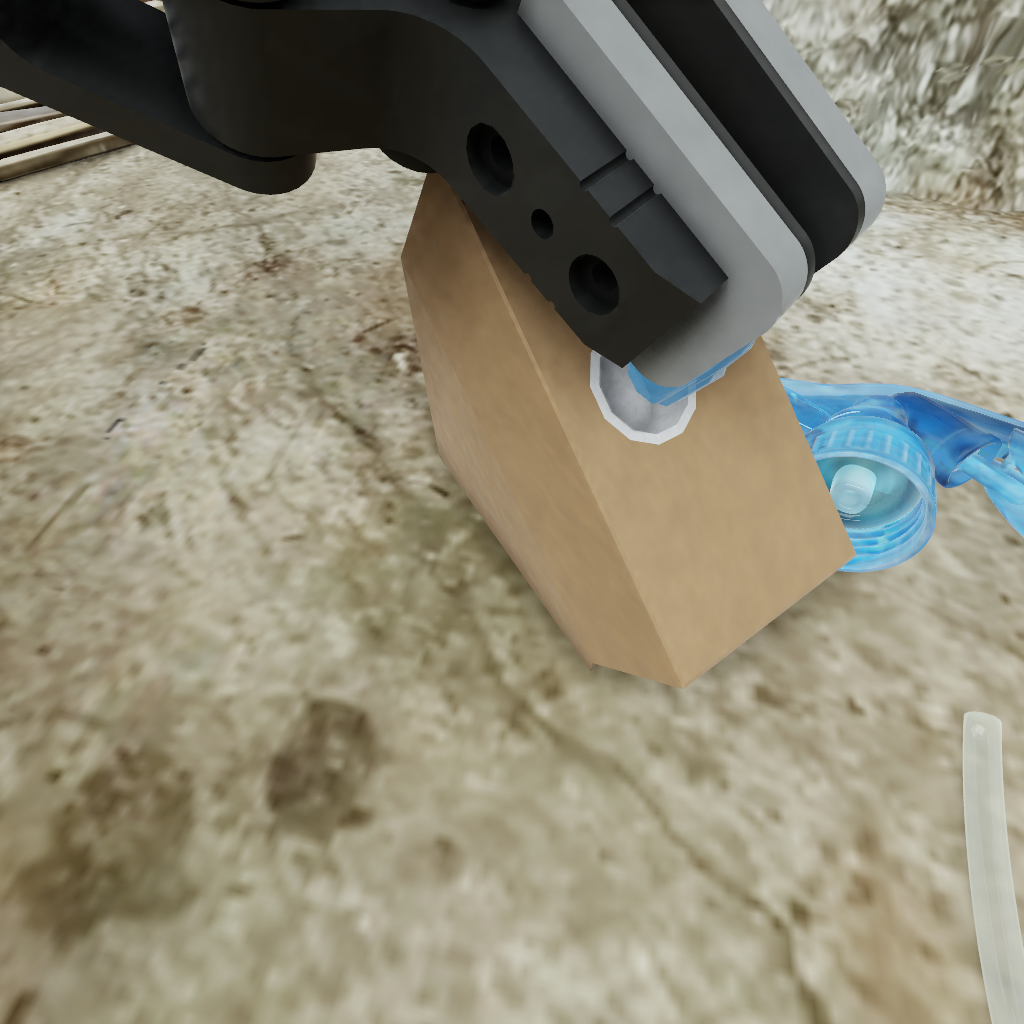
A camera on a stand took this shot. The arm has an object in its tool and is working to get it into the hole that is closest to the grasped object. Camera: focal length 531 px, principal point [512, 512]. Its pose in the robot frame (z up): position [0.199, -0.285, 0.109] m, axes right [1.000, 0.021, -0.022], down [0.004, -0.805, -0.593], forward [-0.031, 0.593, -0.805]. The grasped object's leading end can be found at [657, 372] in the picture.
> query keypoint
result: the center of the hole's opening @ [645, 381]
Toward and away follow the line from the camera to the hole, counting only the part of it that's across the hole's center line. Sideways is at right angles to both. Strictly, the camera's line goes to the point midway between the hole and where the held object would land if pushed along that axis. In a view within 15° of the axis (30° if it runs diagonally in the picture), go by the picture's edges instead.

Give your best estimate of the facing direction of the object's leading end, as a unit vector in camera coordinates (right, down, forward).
[-0.34, 0.17, 0.93]
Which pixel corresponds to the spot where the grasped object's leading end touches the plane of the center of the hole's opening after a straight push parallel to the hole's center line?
[644, 379]
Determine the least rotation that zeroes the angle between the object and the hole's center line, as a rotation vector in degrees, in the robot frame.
[3, 2, 0]
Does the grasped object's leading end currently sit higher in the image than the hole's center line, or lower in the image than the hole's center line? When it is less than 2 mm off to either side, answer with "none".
none
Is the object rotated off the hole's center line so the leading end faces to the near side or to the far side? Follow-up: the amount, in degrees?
0 degrees
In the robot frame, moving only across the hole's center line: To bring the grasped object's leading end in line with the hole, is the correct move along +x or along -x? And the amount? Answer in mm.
0 mm
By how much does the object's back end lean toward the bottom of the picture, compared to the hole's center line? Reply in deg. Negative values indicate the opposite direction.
-4
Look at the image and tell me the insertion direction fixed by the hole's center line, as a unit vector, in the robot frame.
[-0.40, 0.45, -0.80]
